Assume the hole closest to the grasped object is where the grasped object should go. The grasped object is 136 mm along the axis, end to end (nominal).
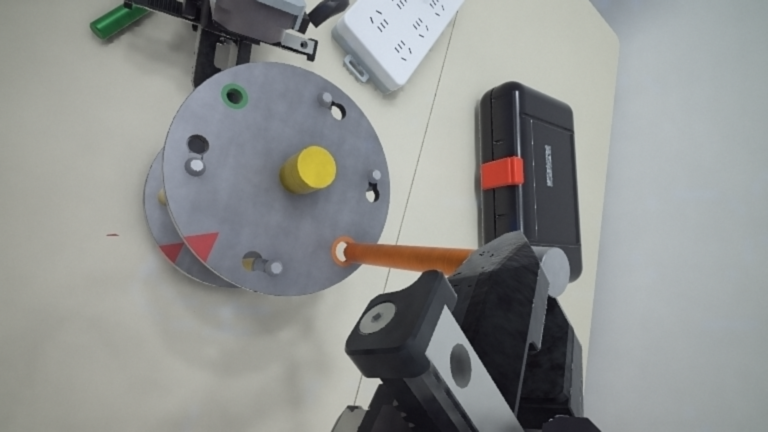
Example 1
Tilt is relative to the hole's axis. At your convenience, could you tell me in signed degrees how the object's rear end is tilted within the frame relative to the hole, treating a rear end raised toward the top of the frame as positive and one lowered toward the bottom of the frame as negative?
-5°
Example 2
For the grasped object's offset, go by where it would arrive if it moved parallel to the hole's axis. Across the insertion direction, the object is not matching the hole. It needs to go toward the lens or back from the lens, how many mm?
Toward the lens, 1.7 mm.
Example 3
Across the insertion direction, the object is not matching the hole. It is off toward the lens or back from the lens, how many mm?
Back from the lens, 1.7 mm.
